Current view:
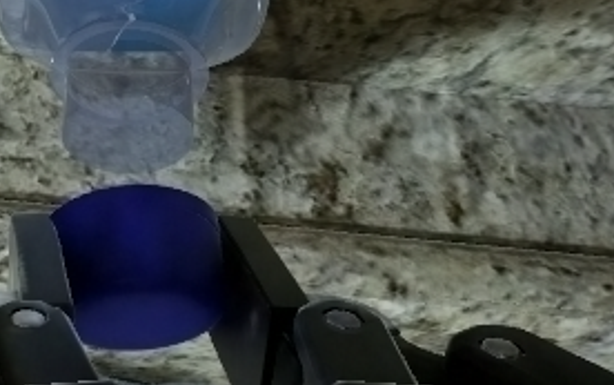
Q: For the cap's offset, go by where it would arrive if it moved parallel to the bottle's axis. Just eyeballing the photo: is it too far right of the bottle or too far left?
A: It's too far right.
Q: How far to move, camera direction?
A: 2.5 mm away from the camera.
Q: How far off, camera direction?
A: 2.5 mm too close to the camera.
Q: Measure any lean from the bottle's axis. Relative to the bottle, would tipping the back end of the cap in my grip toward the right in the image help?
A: No
